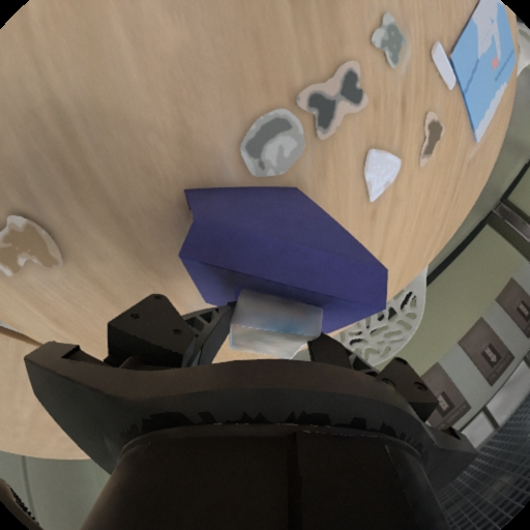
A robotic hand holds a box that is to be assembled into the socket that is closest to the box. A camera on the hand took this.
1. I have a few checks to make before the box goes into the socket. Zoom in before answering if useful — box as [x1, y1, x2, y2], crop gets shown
[220, 210, 380, 370]
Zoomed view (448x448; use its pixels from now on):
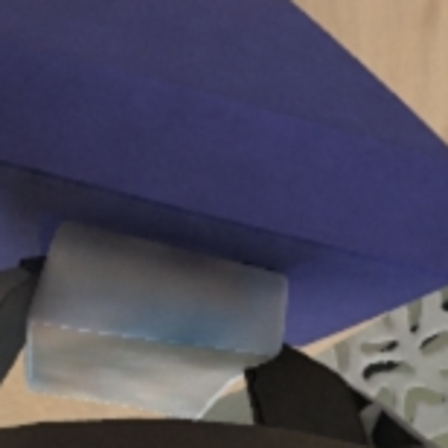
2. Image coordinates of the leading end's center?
[150, 302]
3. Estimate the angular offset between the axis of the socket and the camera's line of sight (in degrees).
76
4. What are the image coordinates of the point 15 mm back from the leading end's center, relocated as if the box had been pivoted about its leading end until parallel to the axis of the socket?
[136, 360]
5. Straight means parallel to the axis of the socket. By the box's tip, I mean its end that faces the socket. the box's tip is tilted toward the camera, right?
no
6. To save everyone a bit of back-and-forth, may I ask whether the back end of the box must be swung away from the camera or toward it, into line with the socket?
Away
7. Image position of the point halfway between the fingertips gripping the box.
[149, 309]
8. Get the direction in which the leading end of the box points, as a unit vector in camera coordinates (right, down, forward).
[0.22, -0.77, 0.60]
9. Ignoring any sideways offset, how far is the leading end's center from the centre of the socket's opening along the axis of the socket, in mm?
7.2 mm
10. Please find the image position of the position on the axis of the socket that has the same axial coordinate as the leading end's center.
[134, 300]
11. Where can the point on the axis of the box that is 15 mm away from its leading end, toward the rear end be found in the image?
[137, 356]
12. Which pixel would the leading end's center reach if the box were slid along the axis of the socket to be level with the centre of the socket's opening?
[156, 275]
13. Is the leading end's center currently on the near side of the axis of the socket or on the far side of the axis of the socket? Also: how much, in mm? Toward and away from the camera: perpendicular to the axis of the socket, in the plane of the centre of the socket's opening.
Hard to tell from this view: probably between 9.0 mm to the near side and 5.0 mm to the far side. I'd look again from closer, or from another side.
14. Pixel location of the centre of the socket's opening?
[141, 273]
